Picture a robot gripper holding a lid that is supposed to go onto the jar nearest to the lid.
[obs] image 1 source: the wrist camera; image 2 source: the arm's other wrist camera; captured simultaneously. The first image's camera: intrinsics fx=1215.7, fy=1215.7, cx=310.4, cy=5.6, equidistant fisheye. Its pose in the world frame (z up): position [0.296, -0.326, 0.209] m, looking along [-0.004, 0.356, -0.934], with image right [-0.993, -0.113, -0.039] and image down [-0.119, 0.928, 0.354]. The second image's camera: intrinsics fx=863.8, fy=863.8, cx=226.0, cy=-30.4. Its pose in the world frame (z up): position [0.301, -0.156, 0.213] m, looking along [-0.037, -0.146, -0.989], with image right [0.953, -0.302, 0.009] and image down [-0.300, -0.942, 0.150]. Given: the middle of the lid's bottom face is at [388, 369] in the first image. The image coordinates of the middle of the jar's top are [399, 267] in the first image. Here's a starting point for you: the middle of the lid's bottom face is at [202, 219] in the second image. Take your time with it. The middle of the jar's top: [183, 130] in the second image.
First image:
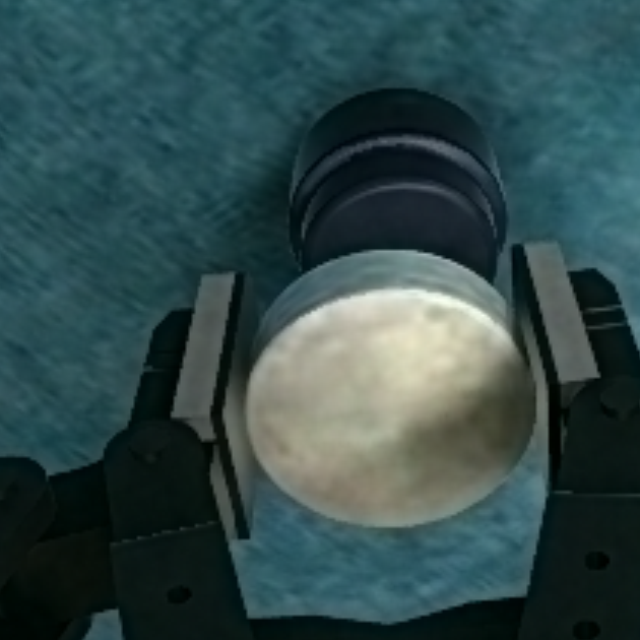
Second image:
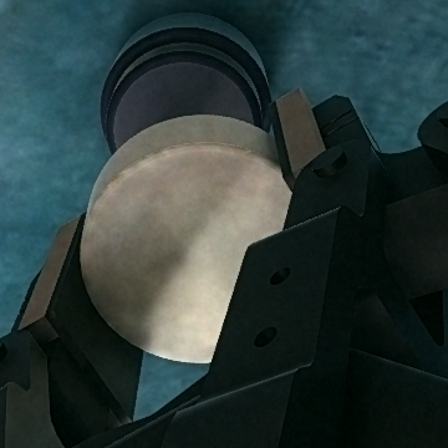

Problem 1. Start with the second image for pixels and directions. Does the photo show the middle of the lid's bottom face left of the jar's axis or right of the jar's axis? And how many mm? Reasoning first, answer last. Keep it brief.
Leading end at [202, 219], jar at [183, 130]
Gap along the axis ≈ 35.8 mm
Pushed straight on, it lands at [205, 147]
Its miss has a component of 22.7 px right
Scale that way ≈ 4.61 px/mm
Offset = 22.7 / 4.61 = 4.9 mm
Answer: Right, 4.9 mm

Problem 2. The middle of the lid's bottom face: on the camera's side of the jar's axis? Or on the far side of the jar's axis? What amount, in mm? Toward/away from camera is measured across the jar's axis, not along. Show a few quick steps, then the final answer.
The second image: leading end at [202, 219], jar at [183, 130]
The first image: leading end at [388, 369], jar at [399, 267]
Let g be the gap along the axis, d the offset away from the second image's camera, and s the offset to the right in the second image
s ≈ 4.9 mm
In the second image it looks 14.9 mm out along the axis: 0.33 g + 0.94 d - 0.04 s = 14.9
In the first image it looks 14.9 mm out along the axis: 0.55 g - 0.7 d - 0.46 s = 14.9
Solving: g = 35.7 mm, d = 3.5 mm
Answer: Far side, 3.5 mm

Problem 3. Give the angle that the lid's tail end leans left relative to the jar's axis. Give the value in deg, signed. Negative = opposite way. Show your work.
Leading end at [202, 219]
10 mm back along its center line: [203, 250]
If it were straight, that would be at [201, 245]
The difference has a component of 2.6 px right
At about 6.05 px/mm, that's 2.6 / 6.05 = 0.4 mm
Its tail end leans asin(0.4 / 10) = 2° that way, so its leading end points left
Answer: -2

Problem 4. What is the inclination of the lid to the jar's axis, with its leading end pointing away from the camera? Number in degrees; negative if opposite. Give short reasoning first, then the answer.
If it were straight, the lid would be seen about 25° from end-on
It's seen about 29° from end-on
Its tail end leans 29 - 25 = 4° away from the camera, so its leading end points towards the camera
Answer: -4

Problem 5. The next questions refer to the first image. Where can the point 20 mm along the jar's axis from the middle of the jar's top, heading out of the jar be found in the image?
[402, 335]

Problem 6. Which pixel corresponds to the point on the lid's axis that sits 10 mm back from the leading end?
[390, 408]

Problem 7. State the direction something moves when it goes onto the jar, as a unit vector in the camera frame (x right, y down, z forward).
[0.04, -0.35, 0.93]

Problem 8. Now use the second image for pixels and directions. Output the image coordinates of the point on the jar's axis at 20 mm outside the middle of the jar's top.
[179, 165]

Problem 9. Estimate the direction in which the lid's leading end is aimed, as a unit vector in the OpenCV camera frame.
[-0.05, -0.23, 0.97]

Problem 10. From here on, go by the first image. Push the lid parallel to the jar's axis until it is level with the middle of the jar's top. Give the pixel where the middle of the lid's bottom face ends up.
[385, 240]
